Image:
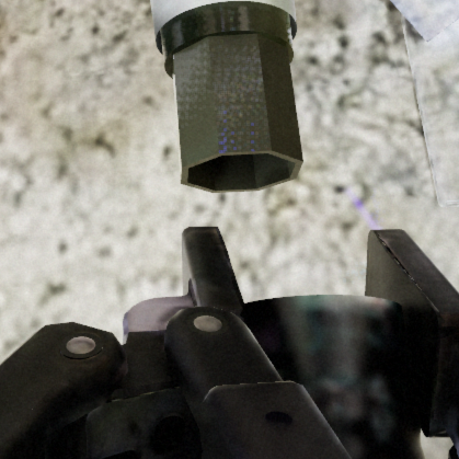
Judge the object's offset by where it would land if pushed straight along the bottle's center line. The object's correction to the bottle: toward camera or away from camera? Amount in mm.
Away from camera, 6 mm.

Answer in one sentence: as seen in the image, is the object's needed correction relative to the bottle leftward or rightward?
Its needed correction is leftward.

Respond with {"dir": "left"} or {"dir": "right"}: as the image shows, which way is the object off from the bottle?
{"dir": "right"}
